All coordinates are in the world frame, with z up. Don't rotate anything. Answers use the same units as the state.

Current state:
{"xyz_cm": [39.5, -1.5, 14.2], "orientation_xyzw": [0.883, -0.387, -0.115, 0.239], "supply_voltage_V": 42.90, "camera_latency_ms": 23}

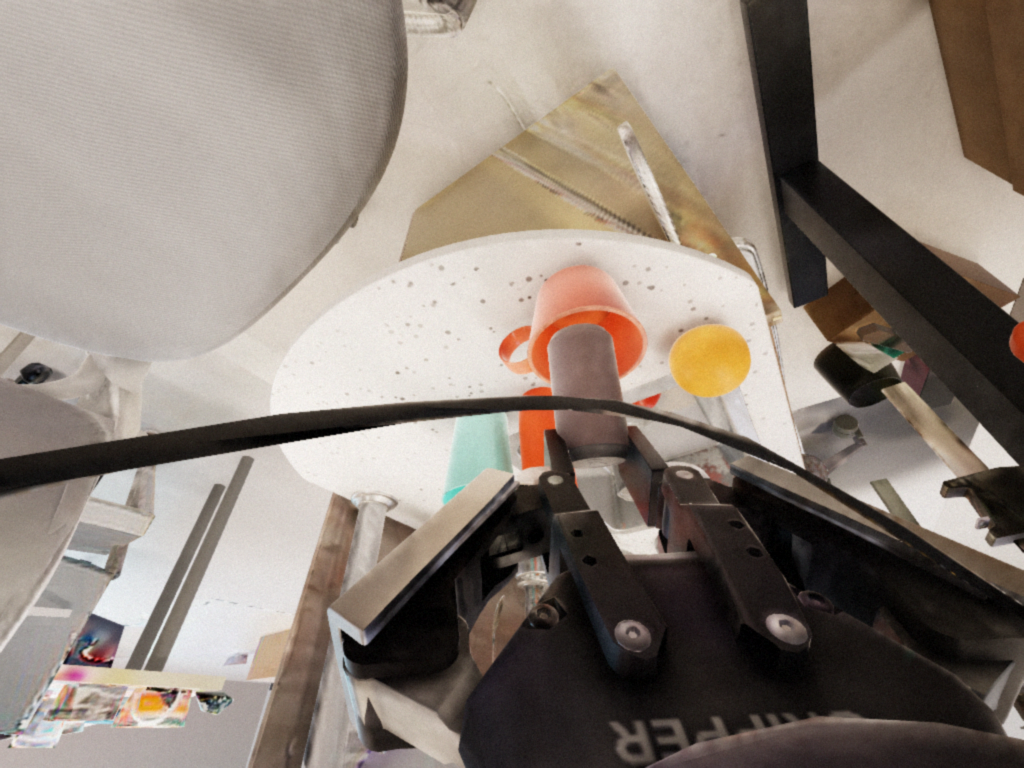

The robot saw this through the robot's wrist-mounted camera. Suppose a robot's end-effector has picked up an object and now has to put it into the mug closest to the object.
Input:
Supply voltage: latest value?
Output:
42.90 V
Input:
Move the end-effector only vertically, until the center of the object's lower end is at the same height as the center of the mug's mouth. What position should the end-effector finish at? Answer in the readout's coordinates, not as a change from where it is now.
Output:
[39.5, -1.5, 12.9]
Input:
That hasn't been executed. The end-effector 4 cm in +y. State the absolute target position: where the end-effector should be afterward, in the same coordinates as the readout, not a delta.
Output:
[39.5, 2.5, 14.2]
